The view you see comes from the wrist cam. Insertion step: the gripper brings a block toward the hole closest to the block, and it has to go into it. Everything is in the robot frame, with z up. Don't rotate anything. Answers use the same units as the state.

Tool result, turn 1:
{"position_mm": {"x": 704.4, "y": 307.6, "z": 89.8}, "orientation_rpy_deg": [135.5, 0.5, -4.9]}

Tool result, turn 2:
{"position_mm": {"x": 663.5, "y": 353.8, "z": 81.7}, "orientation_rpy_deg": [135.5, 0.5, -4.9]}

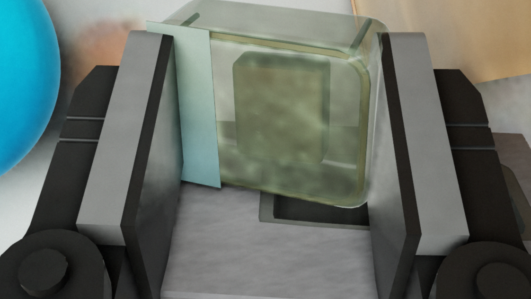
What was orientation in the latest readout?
[135.5, 0.5, -4.9]

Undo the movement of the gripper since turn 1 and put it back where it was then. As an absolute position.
{"x": 704.4, "y": 307.6, "z": 89.8}
